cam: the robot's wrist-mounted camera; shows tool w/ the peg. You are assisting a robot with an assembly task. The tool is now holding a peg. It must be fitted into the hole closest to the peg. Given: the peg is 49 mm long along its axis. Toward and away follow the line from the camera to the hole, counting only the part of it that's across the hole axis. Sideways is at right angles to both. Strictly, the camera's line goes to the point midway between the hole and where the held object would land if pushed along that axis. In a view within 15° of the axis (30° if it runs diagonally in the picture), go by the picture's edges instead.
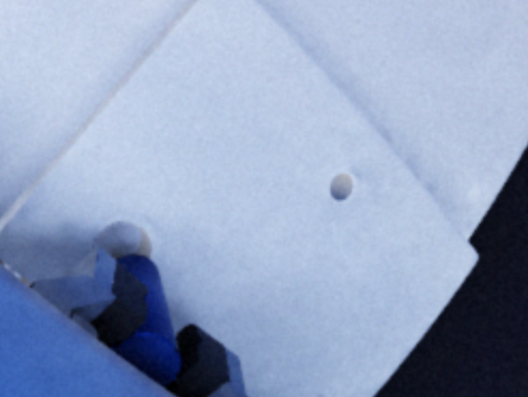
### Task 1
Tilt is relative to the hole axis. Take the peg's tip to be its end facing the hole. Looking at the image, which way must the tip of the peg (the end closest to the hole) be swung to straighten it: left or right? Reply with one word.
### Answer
left
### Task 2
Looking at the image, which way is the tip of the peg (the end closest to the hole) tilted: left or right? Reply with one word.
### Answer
right
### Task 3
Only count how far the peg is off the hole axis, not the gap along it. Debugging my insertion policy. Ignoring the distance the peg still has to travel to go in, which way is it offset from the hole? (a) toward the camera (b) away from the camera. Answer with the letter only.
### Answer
b
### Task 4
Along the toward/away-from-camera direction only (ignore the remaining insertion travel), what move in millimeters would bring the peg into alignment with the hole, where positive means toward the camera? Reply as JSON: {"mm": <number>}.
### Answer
{"mm": 8.3}
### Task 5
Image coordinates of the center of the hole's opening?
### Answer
(122, 250)
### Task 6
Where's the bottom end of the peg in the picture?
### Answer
(132, 278)
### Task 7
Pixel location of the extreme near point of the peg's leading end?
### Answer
(119, 256)
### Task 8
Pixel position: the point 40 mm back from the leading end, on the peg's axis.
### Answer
(141, 345)
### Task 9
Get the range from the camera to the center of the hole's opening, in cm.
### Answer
16.7 cm
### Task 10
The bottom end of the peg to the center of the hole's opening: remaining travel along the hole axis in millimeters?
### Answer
2.6 mm
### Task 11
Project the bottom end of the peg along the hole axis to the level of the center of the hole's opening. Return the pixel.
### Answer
(131, 275)
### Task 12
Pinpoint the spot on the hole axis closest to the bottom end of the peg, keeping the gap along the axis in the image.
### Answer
(124, 253)
